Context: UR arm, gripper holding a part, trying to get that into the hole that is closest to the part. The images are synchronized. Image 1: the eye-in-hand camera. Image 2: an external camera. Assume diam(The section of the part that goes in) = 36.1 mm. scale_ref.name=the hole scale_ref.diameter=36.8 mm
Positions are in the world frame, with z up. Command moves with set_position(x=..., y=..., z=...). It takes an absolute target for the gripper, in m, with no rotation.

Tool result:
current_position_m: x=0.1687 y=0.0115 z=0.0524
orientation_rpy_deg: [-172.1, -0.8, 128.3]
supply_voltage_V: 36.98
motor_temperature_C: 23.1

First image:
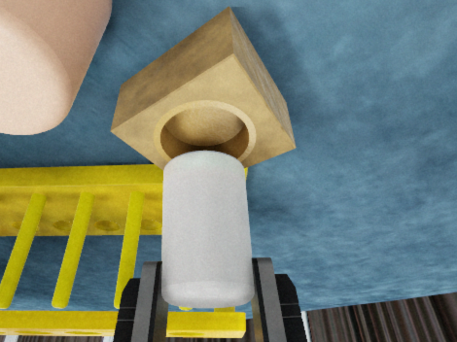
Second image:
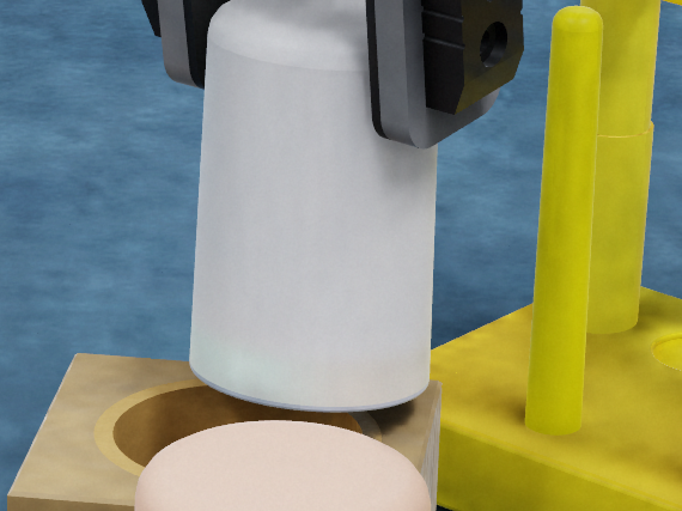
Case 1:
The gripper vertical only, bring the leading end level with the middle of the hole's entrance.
set_position(x=0.1687, y=0.0115, z=0.0469)

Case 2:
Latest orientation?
[-172.1, -0.8, 128.3]
